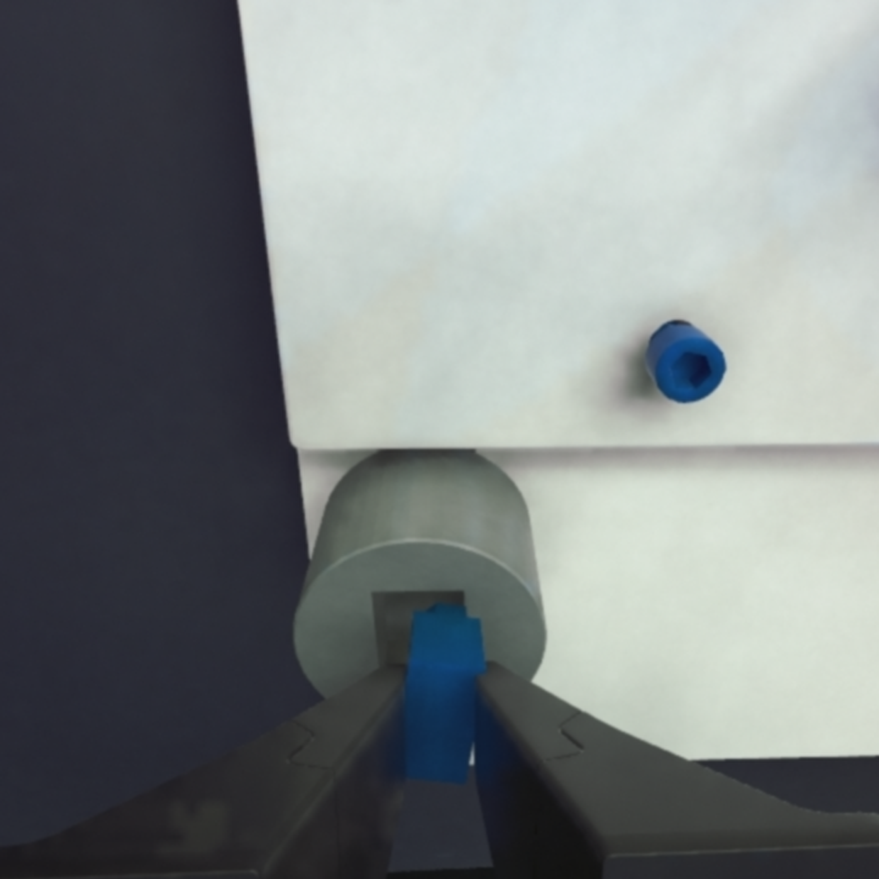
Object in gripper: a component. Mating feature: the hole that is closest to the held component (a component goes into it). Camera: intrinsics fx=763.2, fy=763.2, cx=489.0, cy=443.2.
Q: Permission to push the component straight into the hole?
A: Not yet. Tilt the component's back end 15 degrees further from the camera, pivoting on its leading end. Turn it 10 degrees anticlockwise, as seen from its back end. Shift the component 4 mm to the left and 3 mm further from the camera. Then push it straight in.
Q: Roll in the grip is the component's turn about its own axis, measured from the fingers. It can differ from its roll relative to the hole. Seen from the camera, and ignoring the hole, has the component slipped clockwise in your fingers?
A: Yes
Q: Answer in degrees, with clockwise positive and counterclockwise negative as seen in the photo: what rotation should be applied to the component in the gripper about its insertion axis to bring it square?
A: -9°
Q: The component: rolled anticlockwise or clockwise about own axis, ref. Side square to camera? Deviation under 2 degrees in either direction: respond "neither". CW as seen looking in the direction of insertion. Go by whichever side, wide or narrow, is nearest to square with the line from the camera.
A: Clockwise
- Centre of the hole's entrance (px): (420, 644)
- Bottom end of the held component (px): (439, 643)
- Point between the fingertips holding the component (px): (446, 681)
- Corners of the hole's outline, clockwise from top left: (371, 591), (464, 590), (466, 692), (379, 694)
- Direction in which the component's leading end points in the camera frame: [-0.06, -0.23, 0.97]
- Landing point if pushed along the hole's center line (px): (439, 634)
